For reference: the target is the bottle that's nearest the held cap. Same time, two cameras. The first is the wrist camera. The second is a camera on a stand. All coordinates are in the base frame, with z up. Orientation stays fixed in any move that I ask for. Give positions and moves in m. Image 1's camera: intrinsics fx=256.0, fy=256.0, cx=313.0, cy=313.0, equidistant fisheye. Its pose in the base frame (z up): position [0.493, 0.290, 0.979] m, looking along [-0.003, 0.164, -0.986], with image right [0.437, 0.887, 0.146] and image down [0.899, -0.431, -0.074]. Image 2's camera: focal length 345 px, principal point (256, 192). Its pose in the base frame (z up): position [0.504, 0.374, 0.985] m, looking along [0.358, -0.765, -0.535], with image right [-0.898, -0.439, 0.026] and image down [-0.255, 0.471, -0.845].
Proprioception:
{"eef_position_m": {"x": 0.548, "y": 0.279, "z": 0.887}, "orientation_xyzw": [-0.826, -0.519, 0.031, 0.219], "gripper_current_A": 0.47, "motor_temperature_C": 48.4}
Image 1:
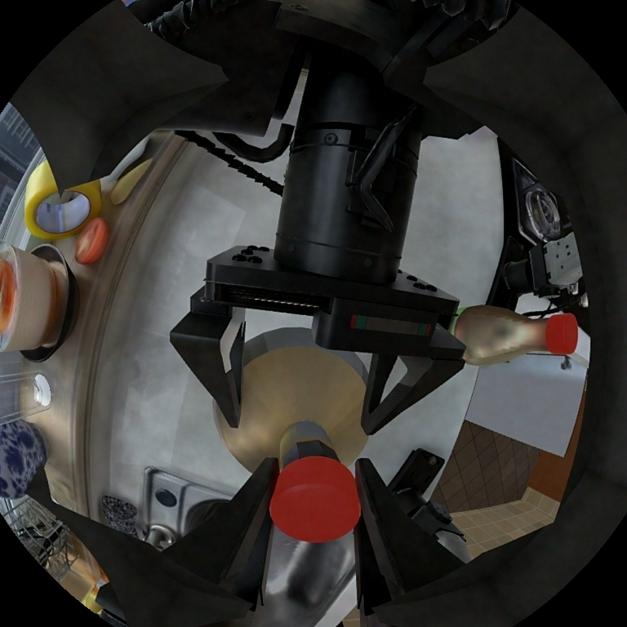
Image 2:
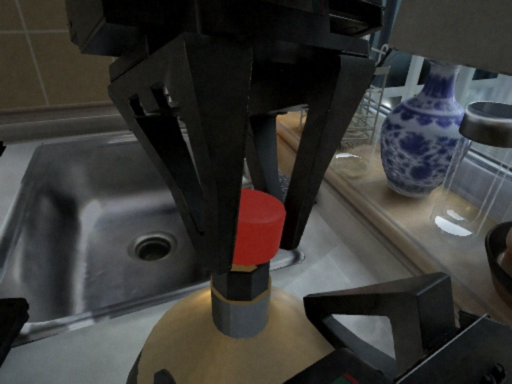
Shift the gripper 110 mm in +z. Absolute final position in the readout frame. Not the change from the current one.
{"x": 0.548, "y": 0.279, "z": 0.997}
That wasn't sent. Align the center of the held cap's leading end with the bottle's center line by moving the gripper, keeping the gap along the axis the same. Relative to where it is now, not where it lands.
{"x": 0.000, "y": 0.000, "z": 0.000}
